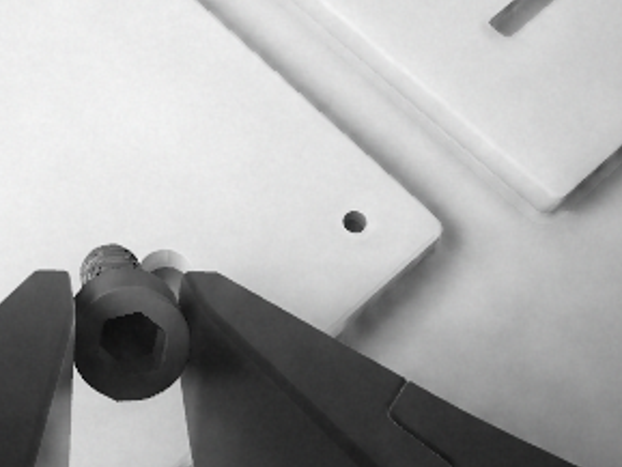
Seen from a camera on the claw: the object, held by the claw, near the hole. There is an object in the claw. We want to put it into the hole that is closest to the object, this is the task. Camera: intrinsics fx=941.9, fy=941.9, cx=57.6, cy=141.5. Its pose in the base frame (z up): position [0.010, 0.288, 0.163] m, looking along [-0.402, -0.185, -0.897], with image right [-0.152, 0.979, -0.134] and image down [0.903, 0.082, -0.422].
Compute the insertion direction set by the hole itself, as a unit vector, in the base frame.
[0.00, 0.00, -1.00]
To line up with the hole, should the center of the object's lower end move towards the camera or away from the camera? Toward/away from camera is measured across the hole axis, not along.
Away
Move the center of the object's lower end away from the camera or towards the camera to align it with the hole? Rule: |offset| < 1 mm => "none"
Away
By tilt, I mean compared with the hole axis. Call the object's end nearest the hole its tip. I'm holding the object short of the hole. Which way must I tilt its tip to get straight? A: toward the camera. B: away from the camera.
A
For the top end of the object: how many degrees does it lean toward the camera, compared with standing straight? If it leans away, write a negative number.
+34°
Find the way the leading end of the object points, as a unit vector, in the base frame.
[-0.52, -0.22, -0.82]
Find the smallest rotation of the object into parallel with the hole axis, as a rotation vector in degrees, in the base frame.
[14, -32, 0]
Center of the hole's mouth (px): (165, 275)
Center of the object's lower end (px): (109, 272)
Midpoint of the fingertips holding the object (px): (121, 315)
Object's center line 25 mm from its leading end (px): (129, 335)
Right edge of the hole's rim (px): (192, 271)
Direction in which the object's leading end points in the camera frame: [-0.03, -0.14, 0.99]
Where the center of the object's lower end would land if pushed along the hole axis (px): (123, 318)
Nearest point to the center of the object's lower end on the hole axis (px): (159, 223)
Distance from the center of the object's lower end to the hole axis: 9.7 mm
